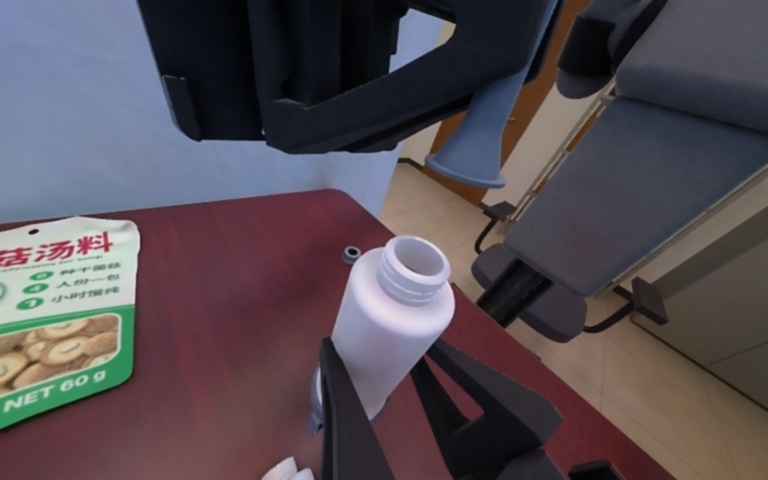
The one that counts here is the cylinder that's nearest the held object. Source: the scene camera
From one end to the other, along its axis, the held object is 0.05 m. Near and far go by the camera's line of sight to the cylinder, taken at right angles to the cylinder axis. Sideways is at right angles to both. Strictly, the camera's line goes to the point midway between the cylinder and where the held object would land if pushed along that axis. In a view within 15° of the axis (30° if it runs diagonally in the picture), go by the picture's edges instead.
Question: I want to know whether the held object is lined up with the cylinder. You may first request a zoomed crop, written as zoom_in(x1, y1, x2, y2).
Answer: zoom_in(230, 10, 590, 370)
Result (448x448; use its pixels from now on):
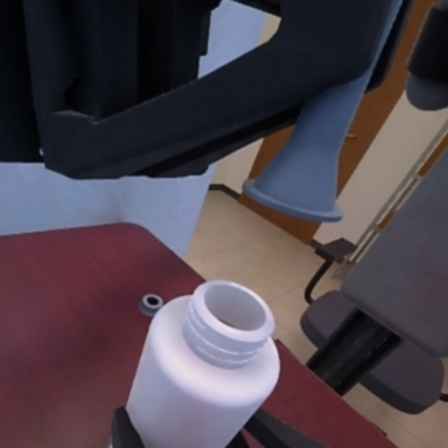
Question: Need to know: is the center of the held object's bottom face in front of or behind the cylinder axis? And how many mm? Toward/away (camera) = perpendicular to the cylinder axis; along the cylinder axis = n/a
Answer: behind, 0.6 mm
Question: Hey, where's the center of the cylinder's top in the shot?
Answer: x=235, y=305
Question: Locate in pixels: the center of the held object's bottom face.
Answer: x=290, y=200
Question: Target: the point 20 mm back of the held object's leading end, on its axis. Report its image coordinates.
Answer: x=335, y=94
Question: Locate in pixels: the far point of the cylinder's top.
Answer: x=245, y=285
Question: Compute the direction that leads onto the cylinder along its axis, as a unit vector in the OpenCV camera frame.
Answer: [-0.29, 0.76, 0.58]
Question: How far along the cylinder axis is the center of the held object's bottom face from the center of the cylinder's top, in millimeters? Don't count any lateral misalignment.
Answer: 32.1 mm
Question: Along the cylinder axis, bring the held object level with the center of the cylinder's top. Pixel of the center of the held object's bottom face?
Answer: x=236, y=304
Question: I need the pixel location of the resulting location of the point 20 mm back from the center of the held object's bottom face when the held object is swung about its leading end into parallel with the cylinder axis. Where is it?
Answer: x=344, y=97
